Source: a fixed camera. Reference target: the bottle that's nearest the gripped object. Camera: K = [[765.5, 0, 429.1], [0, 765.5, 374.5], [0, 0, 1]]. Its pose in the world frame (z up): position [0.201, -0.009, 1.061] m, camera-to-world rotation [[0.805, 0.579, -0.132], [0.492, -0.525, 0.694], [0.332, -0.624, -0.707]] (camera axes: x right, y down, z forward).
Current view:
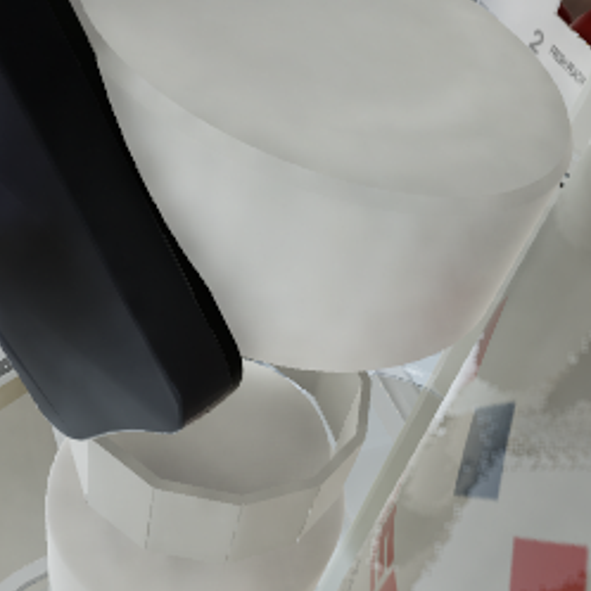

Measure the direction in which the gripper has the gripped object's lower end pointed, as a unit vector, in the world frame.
[-0.02, -0.02, -1.00]
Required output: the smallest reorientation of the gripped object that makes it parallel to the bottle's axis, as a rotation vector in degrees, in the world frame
[1, -1, 0]
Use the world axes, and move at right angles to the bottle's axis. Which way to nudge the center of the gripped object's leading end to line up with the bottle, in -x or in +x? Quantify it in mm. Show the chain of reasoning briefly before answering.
Move right ≈ -2.2 mm, along [0.87, 0.50, 0.00]
Move away from the camera ≈ 1.5 mm, along [-0.50, 0.87, 0.00]
x: -2.2 × 0.87 + 1.5 × -0.5 = -2.7 mm
Final answer: -x, 2.7 mm
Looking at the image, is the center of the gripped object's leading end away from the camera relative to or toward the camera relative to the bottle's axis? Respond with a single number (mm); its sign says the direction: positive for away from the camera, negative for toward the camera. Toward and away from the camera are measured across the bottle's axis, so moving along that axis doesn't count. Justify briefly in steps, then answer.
Lower end at [295, 204], bottle at [232, 375]
Gap along the axis ≈ 30.4 mm
Pushed straight on, it lands at [246, 388]
Its miss has a component of 8.7 px toward the camera
Scale that way ≈ 5.98 px/mm
Offset = 8.7 / 5.98 = 1.5 mm
Final answer: -1.5
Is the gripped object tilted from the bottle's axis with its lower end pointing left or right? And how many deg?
left, 1°
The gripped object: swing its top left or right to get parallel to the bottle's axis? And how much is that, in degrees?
left, 1°
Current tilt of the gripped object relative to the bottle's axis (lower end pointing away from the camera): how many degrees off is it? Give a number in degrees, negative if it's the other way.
0
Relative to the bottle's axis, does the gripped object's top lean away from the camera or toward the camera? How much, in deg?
0°
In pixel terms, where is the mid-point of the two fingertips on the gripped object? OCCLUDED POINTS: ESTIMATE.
[337, 311]
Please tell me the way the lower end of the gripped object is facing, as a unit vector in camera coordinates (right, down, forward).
[-0.35, 0.62, 0.70]
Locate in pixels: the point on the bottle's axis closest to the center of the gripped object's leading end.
[276, 189]
